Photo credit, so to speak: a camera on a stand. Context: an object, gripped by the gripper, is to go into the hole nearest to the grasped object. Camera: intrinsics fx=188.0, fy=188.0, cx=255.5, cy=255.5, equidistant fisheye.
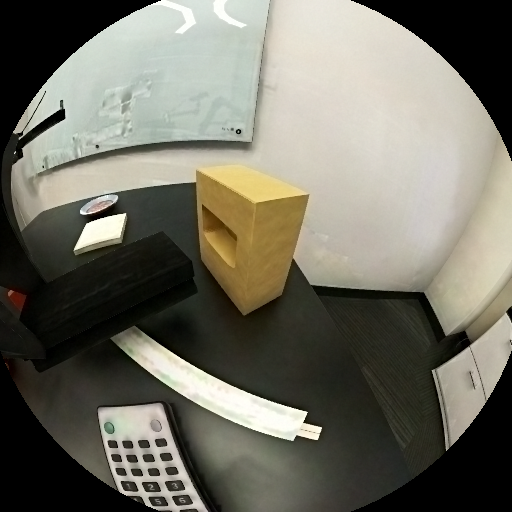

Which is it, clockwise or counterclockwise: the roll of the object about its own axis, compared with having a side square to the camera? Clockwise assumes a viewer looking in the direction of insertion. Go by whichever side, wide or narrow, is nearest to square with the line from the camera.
Clockwise
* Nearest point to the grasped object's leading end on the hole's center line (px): [175, 248]
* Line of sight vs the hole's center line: 68°
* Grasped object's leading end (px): [179, 260]
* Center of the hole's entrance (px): [216, 235]
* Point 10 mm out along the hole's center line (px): [205, 238]
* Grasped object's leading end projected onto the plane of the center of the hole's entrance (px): [220, 246]
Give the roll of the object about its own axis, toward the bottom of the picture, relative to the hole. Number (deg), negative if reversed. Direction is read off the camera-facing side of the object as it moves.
-7
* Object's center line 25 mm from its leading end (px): [147, 274]
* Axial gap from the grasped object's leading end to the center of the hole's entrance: 33.7 mm
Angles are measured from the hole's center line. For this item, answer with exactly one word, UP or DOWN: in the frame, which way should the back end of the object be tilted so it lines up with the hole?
UP
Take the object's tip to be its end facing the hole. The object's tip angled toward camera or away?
away
